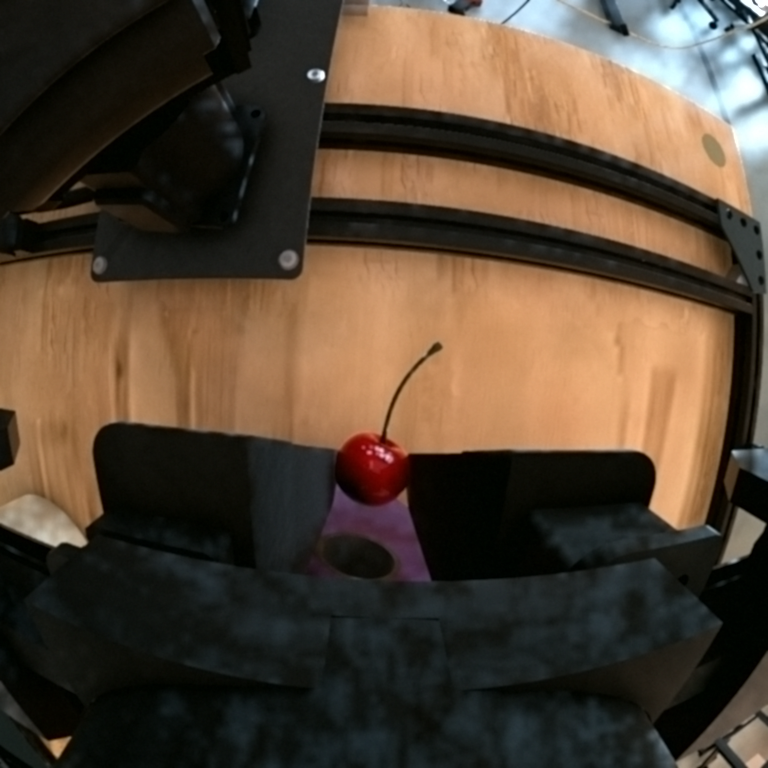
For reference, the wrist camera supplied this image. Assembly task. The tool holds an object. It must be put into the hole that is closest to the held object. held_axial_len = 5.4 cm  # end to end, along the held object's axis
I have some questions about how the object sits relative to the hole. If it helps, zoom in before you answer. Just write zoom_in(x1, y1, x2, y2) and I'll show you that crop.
zoom_in(60, 270, 520, 730)
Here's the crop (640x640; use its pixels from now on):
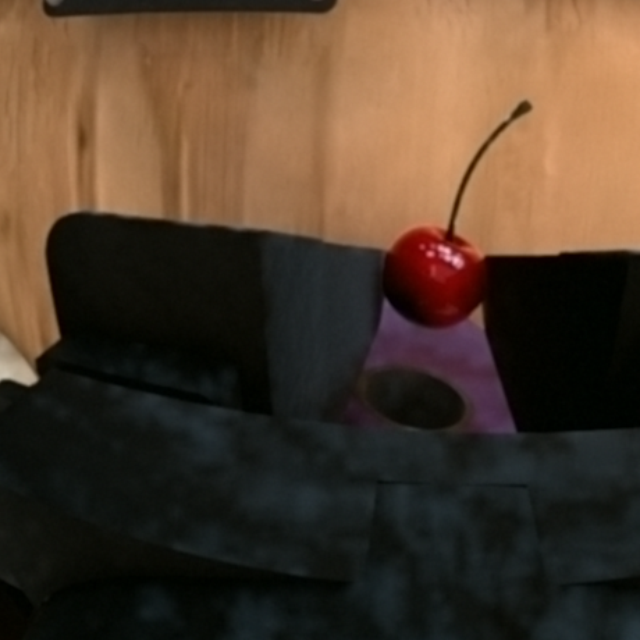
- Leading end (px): (415, 316)
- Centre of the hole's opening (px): (414, 397)
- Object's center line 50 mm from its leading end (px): (509, 112)
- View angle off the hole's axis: 60°
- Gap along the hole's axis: 18.4 mm
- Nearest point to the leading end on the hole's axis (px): (431, 326)
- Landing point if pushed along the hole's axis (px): (399, 385)

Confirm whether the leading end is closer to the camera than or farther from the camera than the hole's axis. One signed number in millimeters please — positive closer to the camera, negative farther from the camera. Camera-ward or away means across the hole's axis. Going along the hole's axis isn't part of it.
-3.6

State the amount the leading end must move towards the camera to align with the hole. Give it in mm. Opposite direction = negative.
+3.6

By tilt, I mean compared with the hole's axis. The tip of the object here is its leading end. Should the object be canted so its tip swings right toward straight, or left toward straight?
Right
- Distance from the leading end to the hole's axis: 5.4 mm
